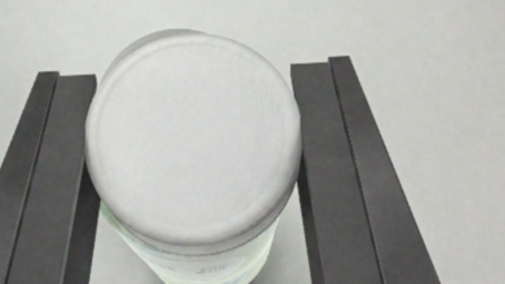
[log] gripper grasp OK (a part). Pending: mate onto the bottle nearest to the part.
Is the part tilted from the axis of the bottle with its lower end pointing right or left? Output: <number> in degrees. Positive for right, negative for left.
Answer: 1
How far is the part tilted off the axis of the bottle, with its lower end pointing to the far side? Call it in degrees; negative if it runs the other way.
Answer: 1
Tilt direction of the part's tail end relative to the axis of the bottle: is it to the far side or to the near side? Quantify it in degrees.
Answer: 1° to the near side
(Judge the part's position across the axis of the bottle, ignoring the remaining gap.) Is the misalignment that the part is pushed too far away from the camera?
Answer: No
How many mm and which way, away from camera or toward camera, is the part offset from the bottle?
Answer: 12.9 mm toward the camera.
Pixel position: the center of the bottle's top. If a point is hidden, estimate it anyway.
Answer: (176, 102)
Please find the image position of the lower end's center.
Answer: (196, 149)
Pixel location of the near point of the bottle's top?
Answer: (193, 182)
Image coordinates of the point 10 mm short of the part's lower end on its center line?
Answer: (192, 135)
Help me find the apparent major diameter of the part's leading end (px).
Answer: 206
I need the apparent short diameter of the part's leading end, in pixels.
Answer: 201
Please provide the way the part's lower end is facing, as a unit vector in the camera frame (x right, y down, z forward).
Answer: [0.07, 0.39, 0.92]
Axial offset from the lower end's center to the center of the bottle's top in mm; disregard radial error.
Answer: 7.3 mm
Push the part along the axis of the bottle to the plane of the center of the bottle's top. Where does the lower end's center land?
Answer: (198, 158)
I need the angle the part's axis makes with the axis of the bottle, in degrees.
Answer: 1
